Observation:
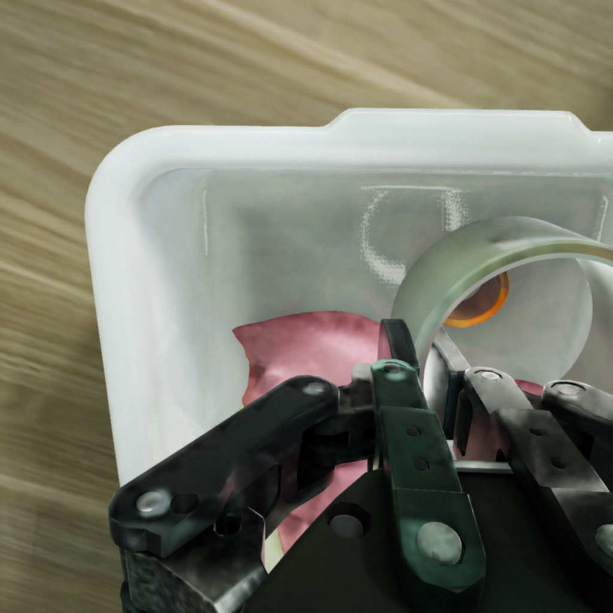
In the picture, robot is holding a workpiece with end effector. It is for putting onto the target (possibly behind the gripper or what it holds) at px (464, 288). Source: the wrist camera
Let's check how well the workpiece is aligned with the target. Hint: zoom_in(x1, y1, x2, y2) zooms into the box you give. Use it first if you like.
zoom_in(303, 170, 613, 480)
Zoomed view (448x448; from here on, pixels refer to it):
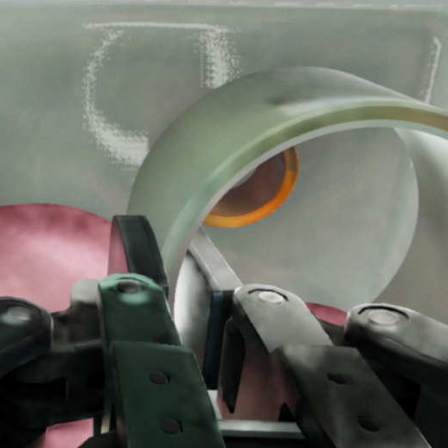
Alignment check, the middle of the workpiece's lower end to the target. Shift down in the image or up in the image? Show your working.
Leading end at (278, 223), target at (233, 171)
Gap along the axis ≈ 65.5 mm
Pushed straight on, it lands at (218, 155)
Its miss has a component of 15.2 px up in the image
Scale that way ≈ 2.64 px/mm
Offset = 15.2 / 2.64 = 5.8 mm
=> Down
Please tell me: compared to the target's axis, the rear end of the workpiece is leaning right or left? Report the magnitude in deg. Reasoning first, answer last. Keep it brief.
Leading end at (278, 223)
30 mm back along its center line: (320, 270)
If it were straight, that would be at (321, 271)
The difference has a component of 0.3 px left
At about 4.28 px/mm, that's 0.3 / 4.28 = 0.1 mm
Its rear end leans asin(0.1 / 30) = 0° that way
=> 0 deg
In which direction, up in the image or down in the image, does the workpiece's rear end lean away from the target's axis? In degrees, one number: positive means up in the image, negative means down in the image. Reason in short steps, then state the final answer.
Leading end at (278, 223)
30 mm back along its center line: (320, 270)
If it were straight, that would be at (321, 271)
The difference has a component of 1.3 px up in the image
At about 3.88 px/mm, that's 1.3 / 3.88 = 0.3 mm
Its rear end leans asin(0.3 / 30) = 1° that way, so its leading end points down in the image
=> 1
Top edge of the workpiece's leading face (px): (300, 65)
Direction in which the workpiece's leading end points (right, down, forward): [0.03, -0.33, 0.94]
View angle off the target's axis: 24 deg
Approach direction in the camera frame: [0.03, -0.34, 0.94]
